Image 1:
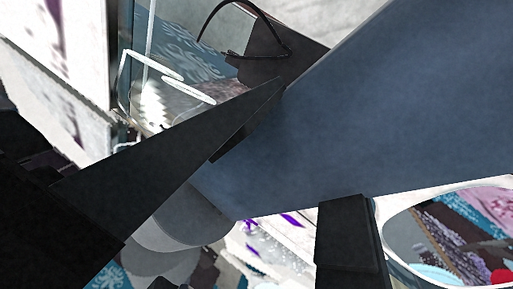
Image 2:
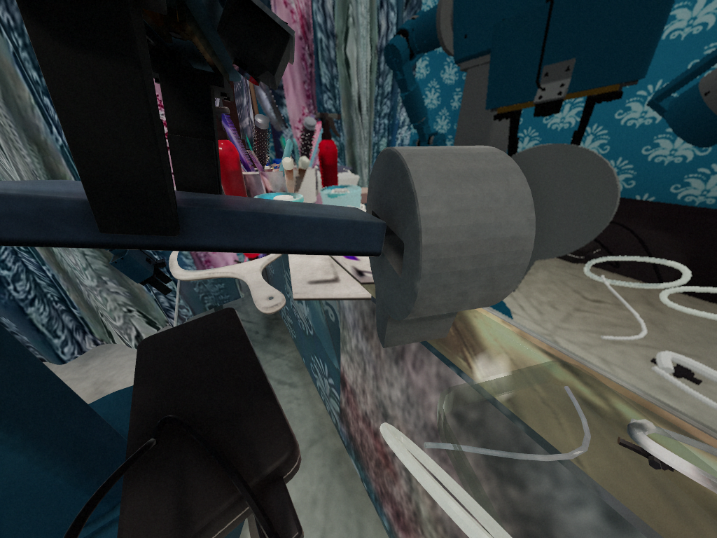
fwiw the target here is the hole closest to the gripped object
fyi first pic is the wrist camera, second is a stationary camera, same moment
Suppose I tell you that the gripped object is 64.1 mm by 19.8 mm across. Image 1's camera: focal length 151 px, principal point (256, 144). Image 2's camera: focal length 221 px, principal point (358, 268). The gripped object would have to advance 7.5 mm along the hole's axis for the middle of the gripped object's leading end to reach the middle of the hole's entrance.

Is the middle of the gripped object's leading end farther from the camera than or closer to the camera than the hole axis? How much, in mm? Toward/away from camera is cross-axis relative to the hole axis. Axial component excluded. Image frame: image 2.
Farther, 8 mm
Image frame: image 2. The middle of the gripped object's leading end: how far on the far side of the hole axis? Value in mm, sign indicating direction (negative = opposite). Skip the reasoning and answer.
+8
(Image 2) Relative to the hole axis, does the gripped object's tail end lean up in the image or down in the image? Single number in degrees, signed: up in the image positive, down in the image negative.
+8
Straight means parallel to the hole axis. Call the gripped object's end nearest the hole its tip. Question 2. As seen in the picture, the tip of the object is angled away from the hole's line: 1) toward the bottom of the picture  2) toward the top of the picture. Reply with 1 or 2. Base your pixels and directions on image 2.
1
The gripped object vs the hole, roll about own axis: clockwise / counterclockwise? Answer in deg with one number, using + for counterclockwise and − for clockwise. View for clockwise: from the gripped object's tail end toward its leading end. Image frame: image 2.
+7
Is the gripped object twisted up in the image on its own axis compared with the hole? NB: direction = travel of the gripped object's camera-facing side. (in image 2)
Yes
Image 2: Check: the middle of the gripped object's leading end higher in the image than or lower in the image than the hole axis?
Higher
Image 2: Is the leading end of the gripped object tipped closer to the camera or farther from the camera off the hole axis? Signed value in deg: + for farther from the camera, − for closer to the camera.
+6
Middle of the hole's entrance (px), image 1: (206, 184)
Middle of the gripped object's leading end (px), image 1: (214, 192)
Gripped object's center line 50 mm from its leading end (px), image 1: (245, 178)
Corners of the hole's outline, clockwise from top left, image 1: (177, 164), (193, 154), (230, 201), (219, 216)
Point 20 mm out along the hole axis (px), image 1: (218, 177)
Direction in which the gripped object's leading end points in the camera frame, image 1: [-0.65, 0.42, 0.64]
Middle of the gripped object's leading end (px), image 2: (369, 228)
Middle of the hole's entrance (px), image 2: (384, 238)
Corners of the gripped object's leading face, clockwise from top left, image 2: (358, 207), (388, 222), (383, 256), (356, 232)
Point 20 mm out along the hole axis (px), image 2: (353, 241)
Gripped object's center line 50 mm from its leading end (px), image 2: (291, 223)
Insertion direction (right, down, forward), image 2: [0.98, -0.11, 0.17]
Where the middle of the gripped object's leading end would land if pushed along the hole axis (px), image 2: (379, 227)
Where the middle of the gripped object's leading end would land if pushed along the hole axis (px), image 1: (210, 194)
